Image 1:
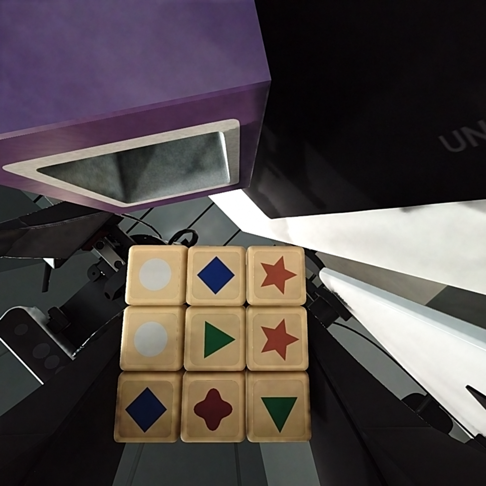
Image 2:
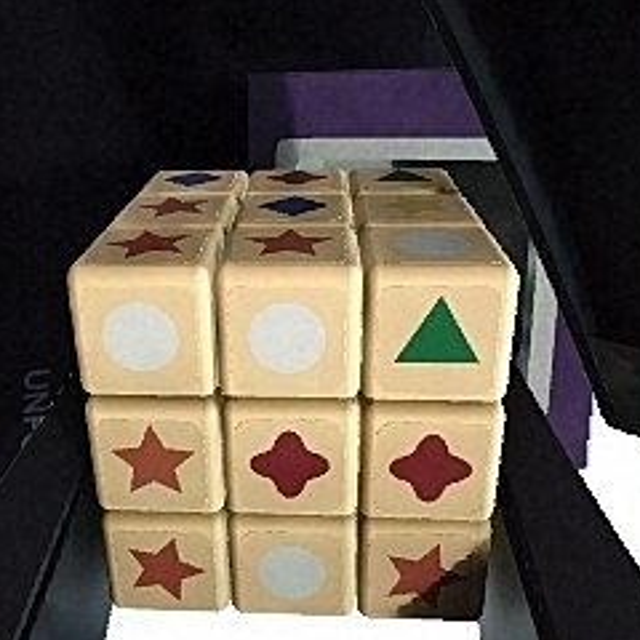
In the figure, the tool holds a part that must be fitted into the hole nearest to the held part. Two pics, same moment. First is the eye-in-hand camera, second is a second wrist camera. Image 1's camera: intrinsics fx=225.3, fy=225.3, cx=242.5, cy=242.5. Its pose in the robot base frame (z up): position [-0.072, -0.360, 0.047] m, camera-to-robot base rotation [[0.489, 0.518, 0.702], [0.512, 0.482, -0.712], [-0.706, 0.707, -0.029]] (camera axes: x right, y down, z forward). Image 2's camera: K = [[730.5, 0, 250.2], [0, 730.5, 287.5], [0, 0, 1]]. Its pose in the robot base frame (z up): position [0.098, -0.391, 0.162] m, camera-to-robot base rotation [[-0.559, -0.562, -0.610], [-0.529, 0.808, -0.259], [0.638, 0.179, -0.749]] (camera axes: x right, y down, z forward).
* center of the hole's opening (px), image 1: (161, 178)
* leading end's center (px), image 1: (223, 253)
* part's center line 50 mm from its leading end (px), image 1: (221, 374)
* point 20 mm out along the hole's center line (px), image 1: (170, 223)
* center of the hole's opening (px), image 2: (409, 279)
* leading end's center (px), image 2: (299, 301)
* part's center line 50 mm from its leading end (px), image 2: (290, 434)
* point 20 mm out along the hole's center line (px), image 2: (400, 297)
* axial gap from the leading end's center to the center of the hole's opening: 37.8 mm
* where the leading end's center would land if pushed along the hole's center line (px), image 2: (334, 266)
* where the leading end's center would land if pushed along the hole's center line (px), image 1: (205, 170)

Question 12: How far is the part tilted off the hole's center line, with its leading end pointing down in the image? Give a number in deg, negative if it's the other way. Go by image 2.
-9

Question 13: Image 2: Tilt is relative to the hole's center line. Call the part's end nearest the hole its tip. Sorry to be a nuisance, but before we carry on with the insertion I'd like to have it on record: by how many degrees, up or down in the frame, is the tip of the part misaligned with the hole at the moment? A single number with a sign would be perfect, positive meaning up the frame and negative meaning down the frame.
+9°

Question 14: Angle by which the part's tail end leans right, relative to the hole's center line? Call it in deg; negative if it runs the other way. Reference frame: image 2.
12

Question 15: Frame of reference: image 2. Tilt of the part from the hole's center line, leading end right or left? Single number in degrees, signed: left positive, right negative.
12

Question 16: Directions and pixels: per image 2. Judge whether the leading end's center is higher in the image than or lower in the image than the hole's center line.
higher

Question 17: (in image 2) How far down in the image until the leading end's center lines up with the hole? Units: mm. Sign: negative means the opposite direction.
2.1
